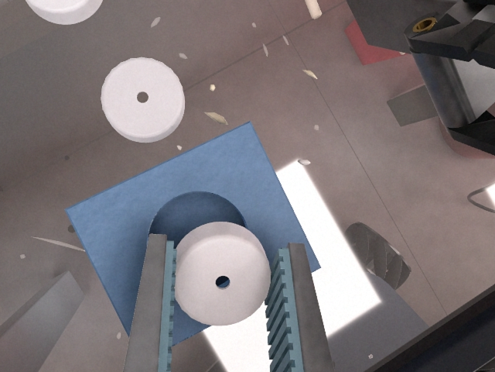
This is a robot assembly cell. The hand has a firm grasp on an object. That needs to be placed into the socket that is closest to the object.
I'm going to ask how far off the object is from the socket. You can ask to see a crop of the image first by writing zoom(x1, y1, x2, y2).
zoom(80, 92, 360, 372)
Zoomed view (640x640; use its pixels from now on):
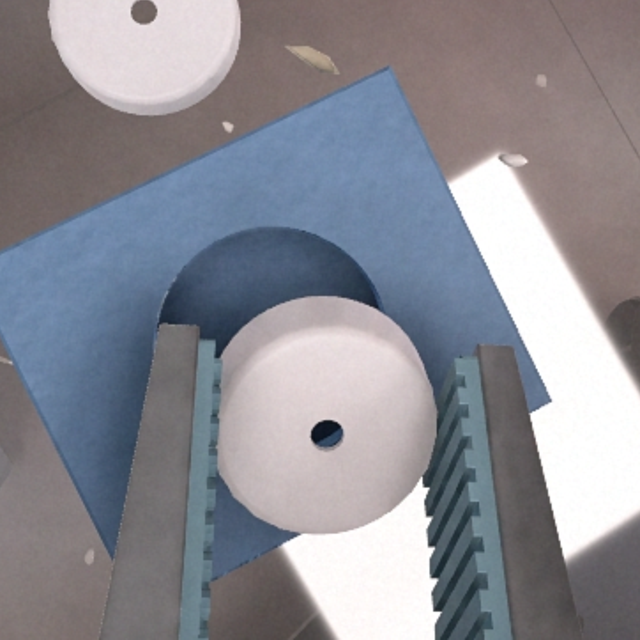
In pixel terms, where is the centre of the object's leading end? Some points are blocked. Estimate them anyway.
(319, 401)
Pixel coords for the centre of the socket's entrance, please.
(272, 344)
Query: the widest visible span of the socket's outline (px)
238
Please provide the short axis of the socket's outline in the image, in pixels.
233
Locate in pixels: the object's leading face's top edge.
(322, 295)
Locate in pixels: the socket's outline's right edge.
(389, 342)
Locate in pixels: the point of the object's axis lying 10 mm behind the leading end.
(326, 430)
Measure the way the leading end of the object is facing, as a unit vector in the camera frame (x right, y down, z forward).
[-0.14, -0.23, 0.96]
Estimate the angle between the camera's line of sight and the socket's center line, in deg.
5.6
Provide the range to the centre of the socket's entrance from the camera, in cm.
17.0 cm
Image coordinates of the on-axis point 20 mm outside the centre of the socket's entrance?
(277, 358)
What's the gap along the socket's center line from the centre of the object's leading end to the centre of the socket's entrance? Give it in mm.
Unclear when looking along the axis: probably 4 to 22 mm. A side view would help.
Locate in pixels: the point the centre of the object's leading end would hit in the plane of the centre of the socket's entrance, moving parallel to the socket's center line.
(313, 390)
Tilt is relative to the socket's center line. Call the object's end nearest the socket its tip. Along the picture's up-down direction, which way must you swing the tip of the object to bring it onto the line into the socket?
Downward
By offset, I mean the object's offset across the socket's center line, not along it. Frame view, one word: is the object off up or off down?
down
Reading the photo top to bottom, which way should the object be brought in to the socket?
Toward the top
